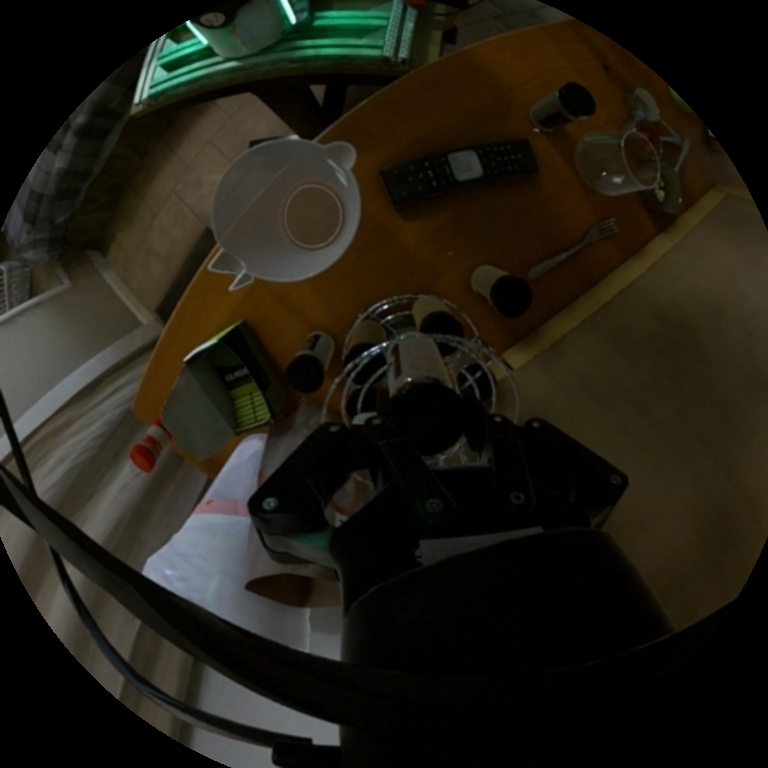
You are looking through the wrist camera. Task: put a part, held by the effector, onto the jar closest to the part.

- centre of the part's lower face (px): (425, 413)
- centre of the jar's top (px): (423, 405)
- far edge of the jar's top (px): (428, 430)
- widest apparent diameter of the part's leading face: 76 px
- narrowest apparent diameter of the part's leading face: 69 px
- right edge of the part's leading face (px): (461, 404)
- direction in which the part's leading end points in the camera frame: [0.00, -0.29, 0.96]
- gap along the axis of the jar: 7.9 mm
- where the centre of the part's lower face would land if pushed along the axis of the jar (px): (423, 405)
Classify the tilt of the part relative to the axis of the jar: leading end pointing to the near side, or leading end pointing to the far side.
far side
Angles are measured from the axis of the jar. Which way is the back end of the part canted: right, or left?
It's canted right.
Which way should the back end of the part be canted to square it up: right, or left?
It should be canted left.
